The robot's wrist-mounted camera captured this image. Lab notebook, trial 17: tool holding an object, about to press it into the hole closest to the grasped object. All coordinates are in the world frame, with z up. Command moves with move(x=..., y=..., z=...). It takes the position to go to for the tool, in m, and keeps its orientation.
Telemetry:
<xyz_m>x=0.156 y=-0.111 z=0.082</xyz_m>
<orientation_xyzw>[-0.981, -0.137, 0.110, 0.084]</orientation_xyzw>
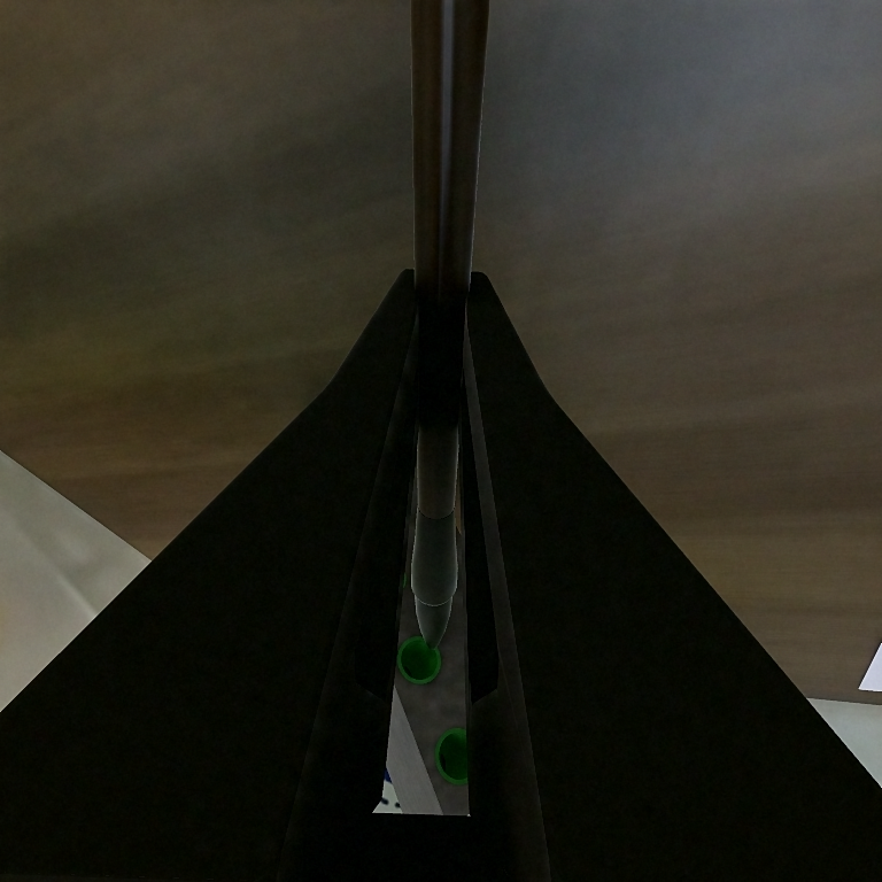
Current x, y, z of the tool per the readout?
x=0.156 y=-0.111 z=0.082
